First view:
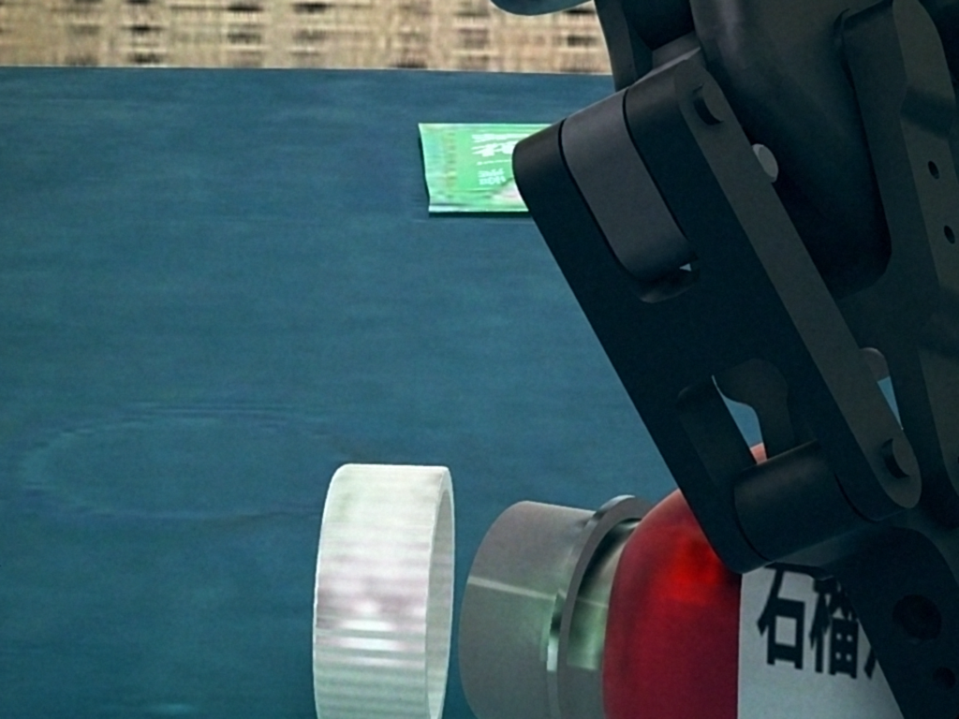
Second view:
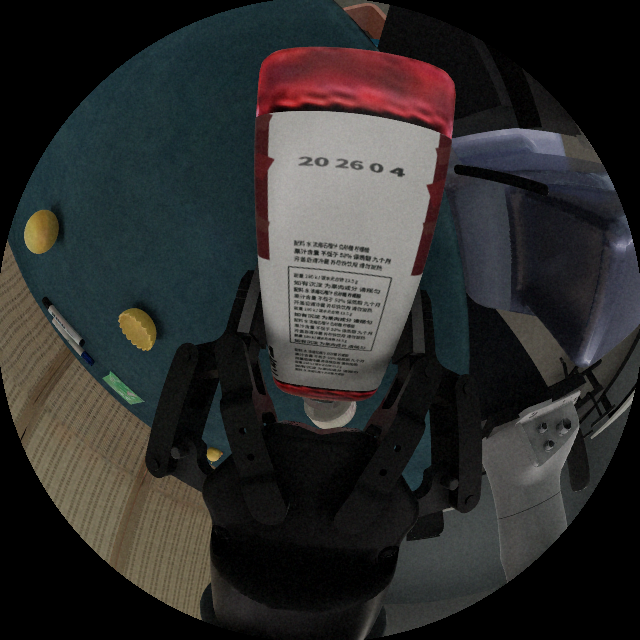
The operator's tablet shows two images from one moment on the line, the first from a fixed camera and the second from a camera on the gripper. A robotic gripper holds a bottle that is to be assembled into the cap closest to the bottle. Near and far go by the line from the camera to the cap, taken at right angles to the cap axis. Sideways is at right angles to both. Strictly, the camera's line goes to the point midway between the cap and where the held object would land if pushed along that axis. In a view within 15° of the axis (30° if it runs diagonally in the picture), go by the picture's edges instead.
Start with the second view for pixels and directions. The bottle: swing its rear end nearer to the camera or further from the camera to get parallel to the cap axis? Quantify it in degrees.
Further, 13°

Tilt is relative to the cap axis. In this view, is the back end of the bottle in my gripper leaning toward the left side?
No

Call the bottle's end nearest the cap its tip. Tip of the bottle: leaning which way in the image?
Left

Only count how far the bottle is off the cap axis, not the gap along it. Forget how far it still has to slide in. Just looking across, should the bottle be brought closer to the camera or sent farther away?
closer
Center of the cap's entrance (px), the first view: (440, 605)
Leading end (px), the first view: (512, 614)
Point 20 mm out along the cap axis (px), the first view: (578, 613)
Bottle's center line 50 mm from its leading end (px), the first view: (832, 668)
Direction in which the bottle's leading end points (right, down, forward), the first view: [-0.88, -0.12, 0.46]
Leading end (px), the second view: (323, 391)
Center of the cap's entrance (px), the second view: (327, 399)
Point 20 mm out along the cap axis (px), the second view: (319, 384)
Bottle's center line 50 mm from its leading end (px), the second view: (329, 344)
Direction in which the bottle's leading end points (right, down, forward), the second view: [-0.06, 0.78, 0.63]
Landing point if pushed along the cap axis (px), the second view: (327, 398)
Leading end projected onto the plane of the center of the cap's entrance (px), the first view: (440, 610)
